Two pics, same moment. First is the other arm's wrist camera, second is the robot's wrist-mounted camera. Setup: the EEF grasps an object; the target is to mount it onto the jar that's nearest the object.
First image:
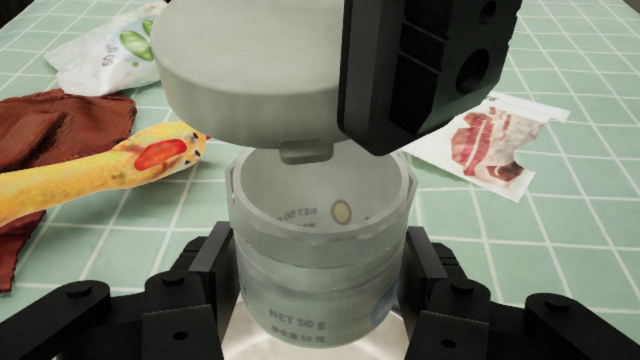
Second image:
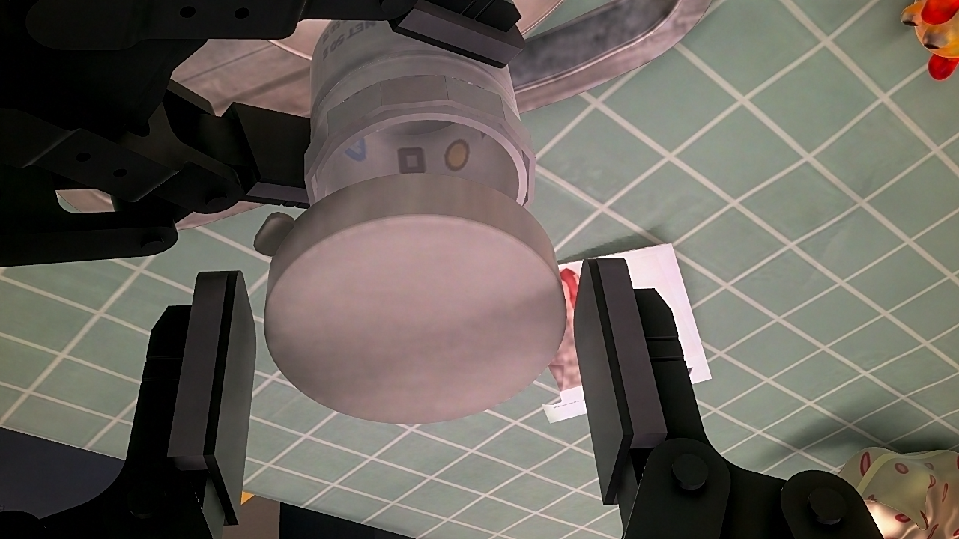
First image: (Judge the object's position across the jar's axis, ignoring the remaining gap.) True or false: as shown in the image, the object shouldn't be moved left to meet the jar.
True

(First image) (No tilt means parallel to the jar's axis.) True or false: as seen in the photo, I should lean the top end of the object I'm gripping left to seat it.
False

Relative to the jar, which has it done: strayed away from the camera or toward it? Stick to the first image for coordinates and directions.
toward

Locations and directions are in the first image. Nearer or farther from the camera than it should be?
nearer

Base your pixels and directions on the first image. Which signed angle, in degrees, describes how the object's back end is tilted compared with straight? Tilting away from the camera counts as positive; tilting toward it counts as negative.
-5°

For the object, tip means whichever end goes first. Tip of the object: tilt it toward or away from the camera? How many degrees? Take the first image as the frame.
Toward, 5°
